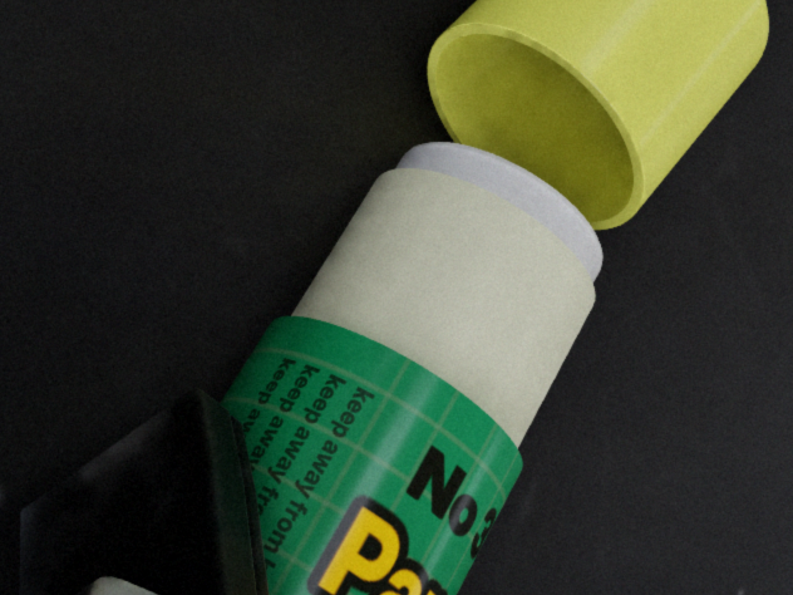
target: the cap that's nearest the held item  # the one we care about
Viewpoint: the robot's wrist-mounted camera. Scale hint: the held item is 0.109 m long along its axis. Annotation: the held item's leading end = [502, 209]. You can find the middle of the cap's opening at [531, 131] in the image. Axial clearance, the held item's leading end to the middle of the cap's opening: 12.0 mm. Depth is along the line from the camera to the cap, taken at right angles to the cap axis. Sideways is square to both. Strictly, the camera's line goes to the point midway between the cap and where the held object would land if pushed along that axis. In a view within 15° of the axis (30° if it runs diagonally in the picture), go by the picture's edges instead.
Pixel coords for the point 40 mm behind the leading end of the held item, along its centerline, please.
[317, 531]

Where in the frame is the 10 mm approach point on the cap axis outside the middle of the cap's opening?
[480, 186]

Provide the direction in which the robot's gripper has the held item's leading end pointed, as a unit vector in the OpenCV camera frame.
[0.47, -0.78, 0.41]

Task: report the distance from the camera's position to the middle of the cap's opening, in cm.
17.3 cm

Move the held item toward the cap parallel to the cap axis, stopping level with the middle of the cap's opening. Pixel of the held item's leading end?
[564, 141]

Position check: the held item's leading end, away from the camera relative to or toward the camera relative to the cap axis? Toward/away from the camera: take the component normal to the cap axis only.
Toward

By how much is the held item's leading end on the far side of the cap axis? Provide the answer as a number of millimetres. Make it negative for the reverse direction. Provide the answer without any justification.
-3.1

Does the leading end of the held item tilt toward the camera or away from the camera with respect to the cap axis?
Toward

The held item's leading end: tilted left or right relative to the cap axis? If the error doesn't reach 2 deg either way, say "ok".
Left

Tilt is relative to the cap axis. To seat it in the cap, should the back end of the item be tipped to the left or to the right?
left
